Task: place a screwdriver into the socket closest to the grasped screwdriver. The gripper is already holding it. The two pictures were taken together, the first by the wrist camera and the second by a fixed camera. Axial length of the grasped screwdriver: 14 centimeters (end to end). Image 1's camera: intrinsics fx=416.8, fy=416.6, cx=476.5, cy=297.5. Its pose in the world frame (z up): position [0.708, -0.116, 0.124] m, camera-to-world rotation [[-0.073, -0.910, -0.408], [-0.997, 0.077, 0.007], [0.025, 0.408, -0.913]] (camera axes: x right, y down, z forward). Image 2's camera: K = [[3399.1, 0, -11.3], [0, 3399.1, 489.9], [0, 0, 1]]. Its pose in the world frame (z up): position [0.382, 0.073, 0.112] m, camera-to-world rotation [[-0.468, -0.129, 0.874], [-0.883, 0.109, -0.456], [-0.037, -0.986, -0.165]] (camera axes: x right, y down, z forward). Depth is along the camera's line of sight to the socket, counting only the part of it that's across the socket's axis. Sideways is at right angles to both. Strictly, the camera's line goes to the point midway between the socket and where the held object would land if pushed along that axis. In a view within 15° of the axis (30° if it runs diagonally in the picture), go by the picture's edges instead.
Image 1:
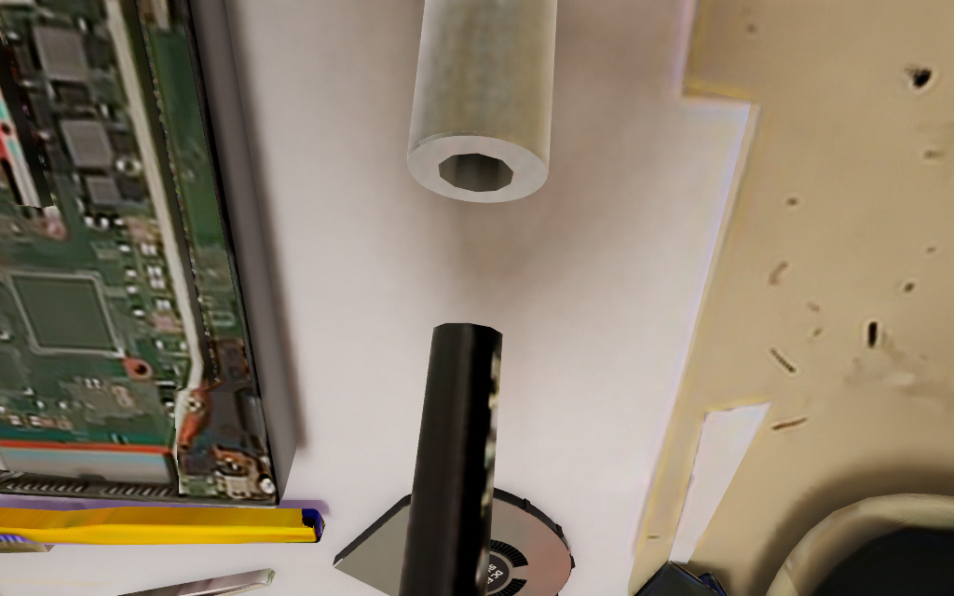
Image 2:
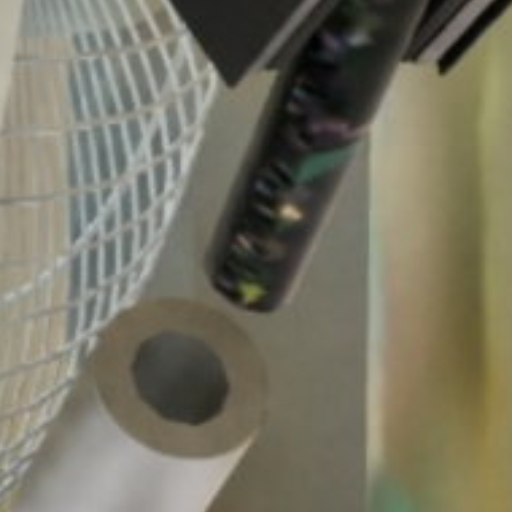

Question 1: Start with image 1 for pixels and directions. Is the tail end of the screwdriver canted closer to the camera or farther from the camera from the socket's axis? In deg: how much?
closer, 6 deg
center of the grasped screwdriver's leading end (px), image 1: (469, 331)
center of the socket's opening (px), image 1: (477, 174)
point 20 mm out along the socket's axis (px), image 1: (465, 310)
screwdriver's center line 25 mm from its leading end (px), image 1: (449, 538)
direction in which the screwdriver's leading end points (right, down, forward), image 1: [0.09, -0.96, 0.28]
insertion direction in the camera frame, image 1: [0.08, -0.98, 0.18]
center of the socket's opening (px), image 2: (181, 377)
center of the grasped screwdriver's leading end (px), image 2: (248, 274)
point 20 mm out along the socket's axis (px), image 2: (234, 289)
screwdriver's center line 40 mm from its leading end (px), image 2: (355, 29)
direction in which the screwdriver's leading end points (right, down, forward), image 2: [-0.19, 0.52, 0.83]
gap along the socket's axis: 23 mm
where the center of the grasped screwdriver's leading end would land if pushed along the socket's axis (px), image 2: (187, 375)
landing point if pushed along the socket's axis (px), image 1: (481, 174)
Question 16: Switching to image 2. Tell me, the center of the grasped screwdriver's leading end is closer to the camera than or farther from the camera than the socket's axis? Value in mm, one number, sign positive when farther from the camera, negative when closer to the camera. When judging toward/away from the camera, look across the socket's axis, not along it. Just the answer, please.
1
